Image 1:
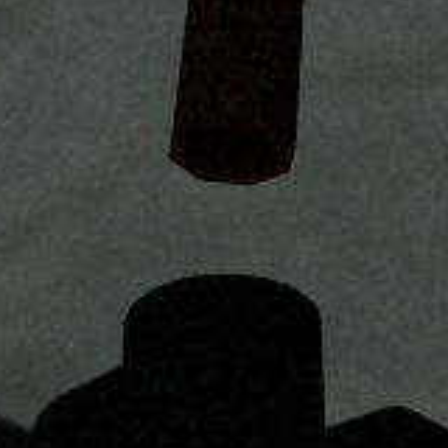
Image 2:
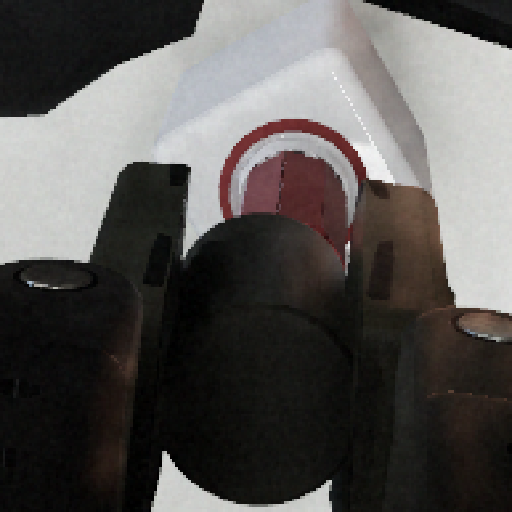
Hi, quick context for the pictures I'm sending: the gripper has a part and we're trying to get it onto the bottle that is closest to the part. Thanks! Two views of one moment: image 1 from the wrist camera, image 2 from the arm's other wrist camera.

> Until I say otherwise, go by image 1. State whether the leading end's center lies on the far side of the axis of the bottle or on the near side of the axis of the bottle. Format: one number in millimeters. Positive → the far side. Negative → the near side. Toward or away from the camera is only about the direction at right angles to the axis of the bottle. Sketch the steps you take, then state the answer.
Image 1: leading end at (223, 321), bottle at (232, 152)
Image 2: leading end at (261, 298), bottle at (286, 273)
Let g be the gap along the axis, d the offset away from image 1's camera, and s the offset to the right in image 1
s ≈ 0.5 mm
In image 1 it looks 14.1 mm out along the axis: 0.86 g + 0.51 d = 14.1
In image 2 it looks -2.2 mm across the axis (right is positive): 0.64 d + 0.77 s = -2.2
Solving: g = 18.8 mm, d = -4.0 mm
Final answer: -4.0

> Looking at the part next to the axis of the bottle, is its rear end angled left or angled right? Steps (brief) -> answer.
Leading end at (223, 321)
10 mm back along its center line: (221, 438)
If it were straight, that would be at (212, 439)
The difference has a component of 8.6 px right
At about 12.34 px/mm, that's 8.6 / 12.34 = 0.7 mm
Its rear end leans asin(0.7 / 10) = 4° that way, so its leading end points left
Final answer: Right

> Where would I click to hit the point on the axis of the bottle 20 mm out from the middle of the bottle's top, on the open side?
(214, 354)

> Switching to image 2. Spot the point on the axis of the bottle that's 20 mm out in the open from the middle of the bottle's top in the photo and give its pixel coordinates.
(280, 337)

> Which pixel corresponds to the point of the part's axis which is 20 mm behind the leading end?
(260, 355)

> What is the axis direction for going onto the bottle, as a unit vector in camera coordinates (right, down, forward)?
[0.06, -0.22, 0.97]

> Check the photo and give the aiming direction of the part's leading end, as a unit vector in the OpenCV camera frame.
[0.03, -0.15, 0.99]

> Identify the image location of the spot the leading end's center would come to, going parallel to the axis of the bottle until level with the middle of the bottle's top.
(268, 241)

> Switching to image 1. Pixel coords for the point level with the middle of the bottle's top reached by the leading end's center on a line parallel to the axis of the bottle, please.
(239, 130)

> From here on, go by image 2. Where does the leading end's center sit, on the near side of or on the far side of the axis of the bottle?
Near side

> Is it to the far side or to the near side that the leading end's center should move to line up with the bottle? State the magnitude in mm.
3.4 mm to the far side
